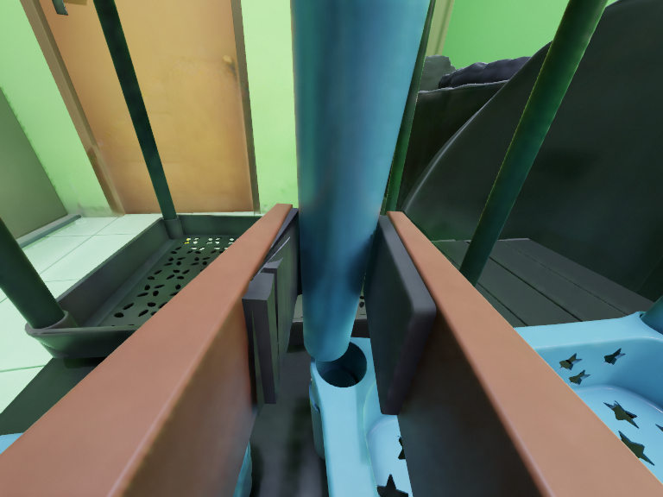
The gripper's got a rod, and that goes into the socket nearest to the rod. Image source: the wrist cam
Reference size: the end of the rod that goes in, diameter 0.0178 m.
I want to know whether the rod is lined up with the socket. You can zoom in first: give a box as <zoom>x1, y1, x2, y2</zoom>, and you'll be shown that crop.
<zoom>210, 170, 470, 430</zoom>
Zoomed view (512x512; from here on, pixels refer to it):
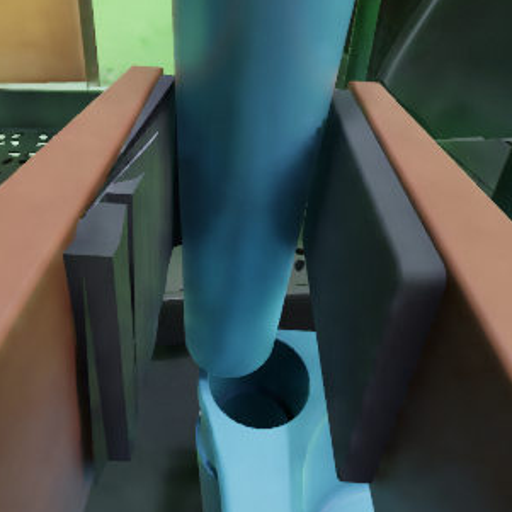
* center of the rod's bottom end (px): (229, 336)
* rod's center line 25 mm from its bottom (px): (237, 253)
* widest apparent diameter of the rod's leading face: 88 px
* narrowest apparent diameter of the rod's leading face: 81 px
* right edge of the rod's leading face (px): (273, 343)
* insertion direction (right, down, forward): [-0.07, 0.86, 0.50]
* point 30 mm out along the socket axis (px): (275, 259)
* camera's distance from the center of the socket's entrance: 9.7 cm
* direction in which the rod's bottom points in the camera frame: [-0.07, 0.79, 0.60]
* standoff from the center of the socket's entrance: 0.3 cm
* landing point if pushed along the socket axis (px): (228, 347)

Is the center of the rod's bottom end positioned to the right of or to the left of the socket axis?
left

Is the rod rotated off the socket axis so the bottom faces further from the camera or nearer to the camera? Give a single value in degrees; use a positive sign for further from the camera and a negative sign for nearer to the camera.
7.0

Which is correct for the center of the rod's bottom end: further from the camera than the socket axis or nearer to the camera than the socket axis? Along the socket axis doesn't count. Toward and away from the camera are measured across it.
further

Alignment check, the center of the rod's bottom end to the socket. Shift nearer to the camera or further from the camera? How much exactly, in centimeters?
0.5 cm nearer
